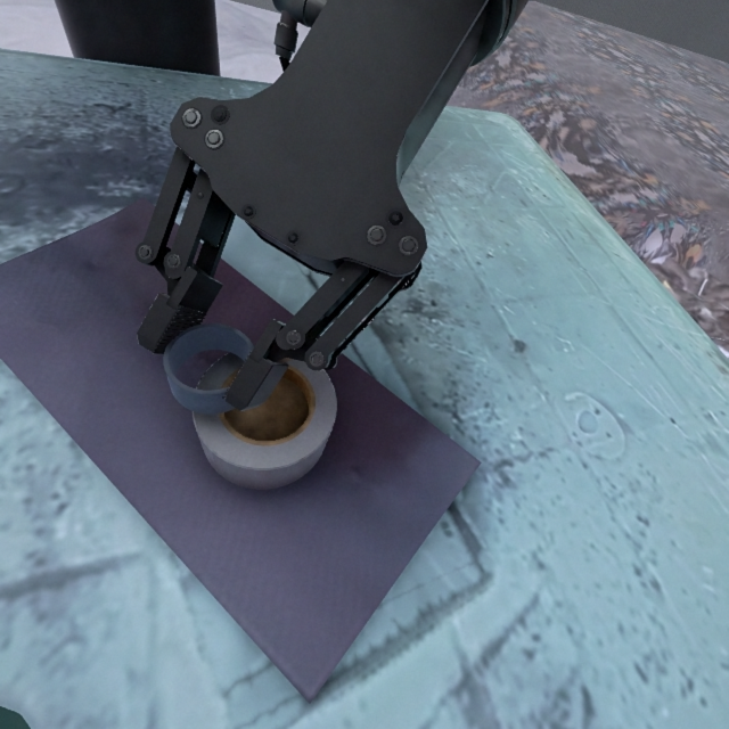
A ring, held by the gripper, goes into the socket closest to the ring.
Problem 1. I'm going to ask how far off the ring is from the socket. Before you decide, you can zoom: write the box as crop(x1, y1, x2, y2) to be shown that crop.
crop(70, 220, 380, 530)
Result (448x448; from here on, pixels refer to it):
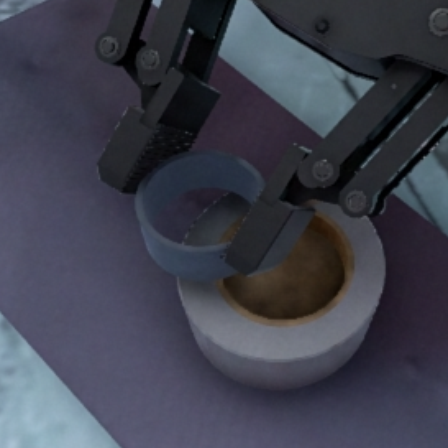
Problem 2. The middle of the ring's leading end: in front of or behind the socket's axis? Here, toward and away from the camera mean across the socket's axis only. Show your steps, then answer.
Leading end at [208, 229], socket at [286, 261]
Gap along the axis ≈ 3.1 mm
Pushed straight in, it lands at [209, 235]
Its miss has a component of 33.7 px away from the viewer
Scale that way ≈ 3.34 px/mm
Offset = 33.7 / 3.34 = 10.1 mm
Answer: behind
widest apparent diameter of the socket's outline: 128 px
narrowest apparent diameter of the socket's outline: 111 px
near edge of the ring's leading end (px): [211, 280]
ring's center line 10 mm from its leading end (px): [205, 208]
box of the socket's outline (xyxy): [220, 208, 348, 320]
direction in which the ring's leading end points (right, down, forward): [-0.26, 0.55, 0.80]
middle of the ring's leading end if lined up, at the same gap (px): [286, 255]
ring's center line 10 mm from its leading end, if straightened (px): [204, 208]
